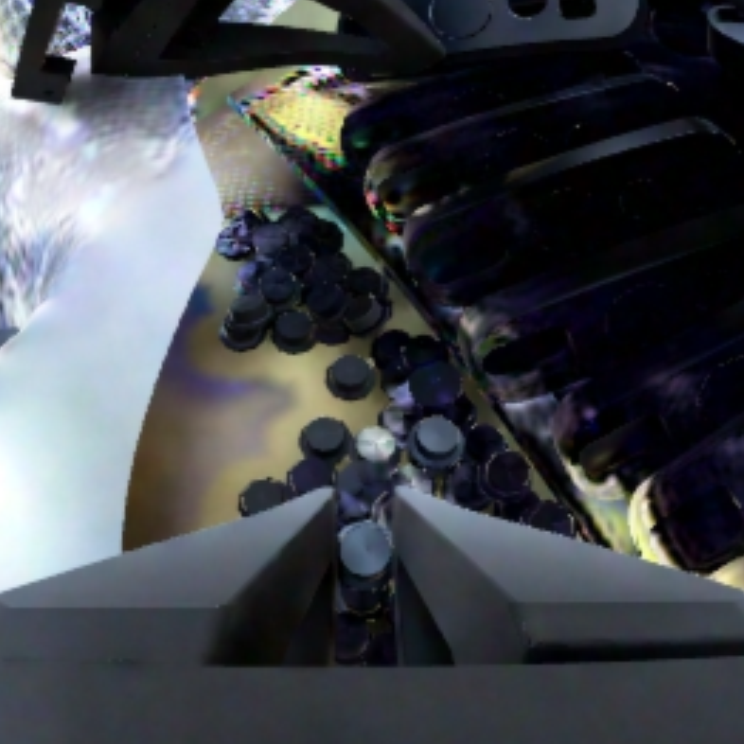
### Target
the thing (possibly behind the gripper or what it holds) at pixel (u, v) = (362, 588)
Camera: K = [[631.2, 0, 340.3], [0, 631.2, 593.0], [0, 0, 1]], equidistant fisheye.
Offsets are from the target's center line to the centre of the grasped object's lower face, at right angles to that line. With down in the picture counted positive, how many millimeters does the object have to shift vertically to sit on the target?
2 mm
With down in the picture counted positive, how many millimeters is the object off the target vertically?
-2 mm
